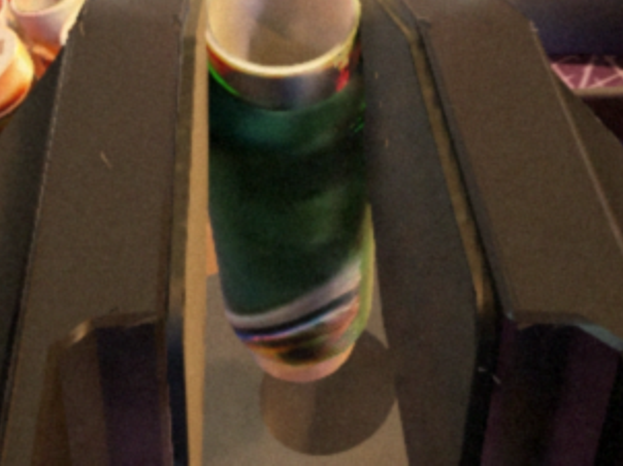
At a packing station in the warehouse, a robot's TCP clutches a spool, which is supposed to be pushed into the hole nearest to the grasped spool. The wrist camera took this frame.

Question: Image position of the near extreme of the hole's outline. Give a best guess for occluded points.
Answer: (357, 445)
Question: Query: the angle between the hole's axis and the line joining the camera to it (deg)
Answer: 35°
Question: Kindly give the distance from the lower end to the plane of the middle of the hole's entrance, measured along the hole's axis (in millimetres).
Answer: 15.9 mm
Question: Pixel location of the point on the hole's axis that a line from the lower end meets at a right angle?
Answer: (289, 314)
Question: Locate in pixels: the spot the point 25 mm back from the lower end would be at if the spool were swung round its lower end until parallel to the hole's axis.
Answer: (228, 191)
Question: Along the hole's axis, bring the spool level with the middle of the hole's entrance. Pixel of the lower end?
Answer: (336, 400)
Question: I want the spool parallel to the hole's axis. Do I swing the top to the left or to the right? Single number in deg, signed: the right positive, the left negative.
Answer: -11
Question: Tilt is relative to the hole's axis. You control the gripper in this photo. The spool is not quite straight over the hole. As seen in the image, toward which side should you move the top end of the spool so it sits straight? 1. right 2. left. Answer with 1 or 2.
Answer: 2
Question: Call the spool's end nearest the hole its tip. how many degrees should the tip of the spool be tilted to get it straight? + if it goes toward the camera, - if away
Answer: +14°
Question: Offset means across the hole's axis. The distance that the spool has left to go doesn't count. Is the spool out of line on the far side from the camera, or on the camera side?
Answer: On the camera side, 2.3 mm.
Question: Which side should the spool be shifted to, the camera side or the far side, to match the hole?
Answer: The far side, 2.3 mm.
